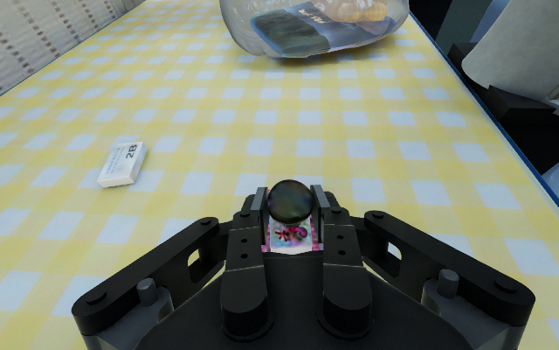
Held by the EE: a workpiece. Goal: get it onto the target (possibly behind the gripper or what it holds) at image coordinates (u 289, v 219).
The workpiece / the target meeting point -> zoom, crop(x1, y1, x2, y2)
crop(220, 160, 340, 280)
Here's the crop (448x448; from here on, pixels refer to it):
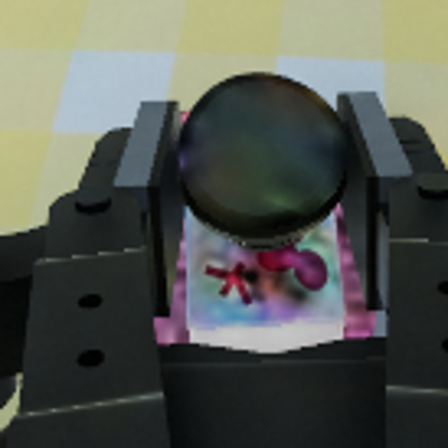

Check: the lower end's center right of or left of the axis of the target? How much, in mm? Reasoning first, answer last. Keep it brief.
Lower end at (260, 200), target at (260, 221)
Gap along the axis ≈ 5.4 mm
Pushed straight on, it lands at (260, 213)
Its miss has a component of 1.0 px right
Scale that way ≈ 4.96 px/mm
Offset = 1.0 / 4.96 = 0.2 mm
Final answer: right, 0.2 mm

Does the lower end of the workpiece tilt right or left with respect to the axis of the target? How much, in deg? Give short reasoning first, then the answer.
Lower end at (260, 200)
20 mm back along its center line: (259, 162)
If it were straight, that would be at (258, 144)
The difference has a component of 0.2 px right
At about 5.6 px/mm, that's 0.2 / 5.6 = 0.0 mm
Its top leans asin(0.0 / 20) = 0° that way
Final answer: 0°

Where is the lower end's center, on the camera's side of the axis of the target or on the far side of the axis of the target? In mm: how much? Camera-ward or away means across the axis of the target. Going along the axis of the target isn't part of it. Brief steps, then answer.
Lower end at (260, 200), target at (260, 221)
Gap along the axis ≈ 5.4 mm
Pushed straight on, it lands at (260, 213)
Its miss has a component of 8.2 px away from the camera
Scale that way ≈ 4.42 px/mm
Offset = 8.2 / 4.42 = 1.9 mm
Final answer: far side, 1.9 mm

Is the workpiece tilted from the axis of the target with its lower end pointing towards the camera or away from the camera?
away
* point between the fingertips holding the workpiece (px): (260, 160)
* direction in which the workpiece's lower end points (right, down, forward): [0.05, 0.48, 0.88]
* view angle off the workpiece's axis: 19°
